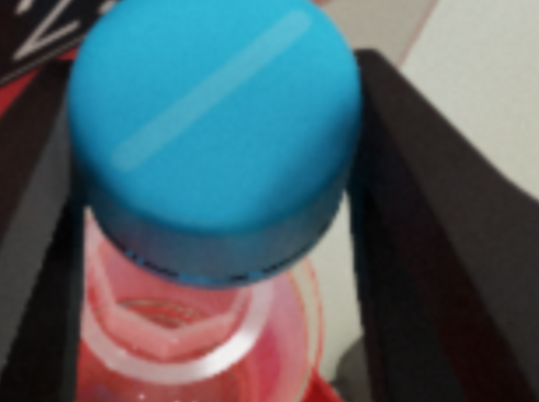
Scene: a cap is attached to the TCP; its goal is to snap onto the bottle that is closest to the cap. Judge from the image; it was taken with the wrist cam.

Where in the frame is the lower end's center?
(214, 164)

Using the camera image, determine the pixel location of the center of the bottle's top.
(175, 256)

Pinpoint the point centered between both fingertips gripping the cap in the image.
(213, 99)

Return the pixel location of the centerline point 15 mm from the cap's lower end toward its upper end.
(214, 111)

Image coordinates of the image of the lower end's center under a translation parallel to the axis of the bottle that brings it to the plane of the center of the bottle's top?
(195, 236)

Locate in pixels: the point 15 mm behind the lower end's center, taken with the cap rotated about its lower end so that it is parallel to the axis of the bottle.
(226, 116)

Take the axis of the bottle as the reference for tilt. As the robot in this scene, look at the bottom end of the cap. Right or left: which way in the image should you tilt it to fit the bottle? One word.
left

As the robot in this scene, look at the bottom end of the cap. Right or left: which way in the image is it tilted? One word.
right

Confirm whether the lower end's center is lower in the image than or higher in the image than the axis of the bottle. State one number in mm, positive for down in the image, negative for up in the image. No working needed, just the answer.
-3

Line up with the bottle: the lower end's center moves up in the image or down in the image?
Down

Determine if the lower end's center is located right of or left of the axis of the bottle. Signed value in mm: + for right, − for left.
3

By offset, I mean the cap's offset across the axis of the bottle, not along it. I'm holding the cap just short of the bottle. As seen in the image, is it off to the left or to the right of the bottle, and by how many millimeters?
To the right, 3 mm

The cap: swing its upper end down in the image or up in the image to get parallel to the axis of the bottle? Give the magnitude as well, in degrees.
Down, 2 deg

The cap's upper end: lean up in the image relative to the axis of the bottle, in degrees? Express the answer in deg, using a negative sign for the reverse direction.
2
